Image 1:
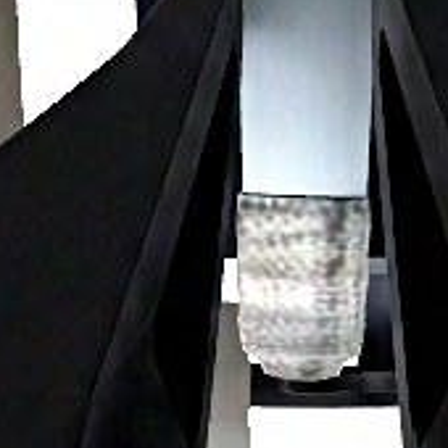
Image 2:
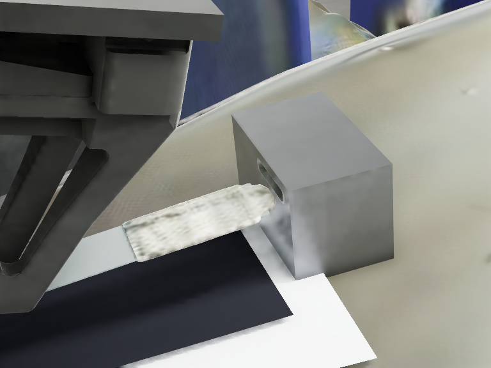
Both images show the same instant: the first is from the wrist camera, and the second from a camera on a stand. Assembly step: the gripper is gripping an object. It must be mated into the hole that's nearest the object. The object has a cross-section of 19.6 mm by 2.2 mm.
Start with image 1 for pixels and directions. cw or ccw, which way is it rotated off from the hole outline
cw
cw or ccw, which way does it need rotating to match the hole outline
ccw
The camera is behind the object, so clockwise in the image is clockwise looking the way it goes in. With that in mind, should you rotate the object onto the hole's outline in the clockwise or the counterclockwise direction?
Rotate it in the counterclockwise direction.
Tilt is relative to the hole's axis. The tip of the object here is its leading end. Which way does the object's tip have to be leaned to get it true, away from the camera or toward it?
Away
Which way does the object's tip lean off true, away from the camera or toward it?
Toward
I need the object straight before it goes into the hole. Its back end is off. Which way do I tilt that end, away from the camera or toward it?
Toward the camera.
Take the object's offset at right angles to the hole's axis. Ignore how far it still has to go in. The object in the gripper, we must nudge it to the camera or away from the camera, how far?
Away from the camera, 0.9 mm.
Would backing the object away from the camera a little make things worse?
No
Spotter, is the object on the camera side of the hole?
Yes
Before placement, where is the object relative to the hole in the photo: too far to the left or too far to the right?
It's too far to the left.
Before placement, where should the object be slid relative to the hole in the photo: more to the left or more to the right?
It should be slid more to the right.
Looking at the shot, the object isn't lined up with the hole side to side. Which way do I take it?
Right
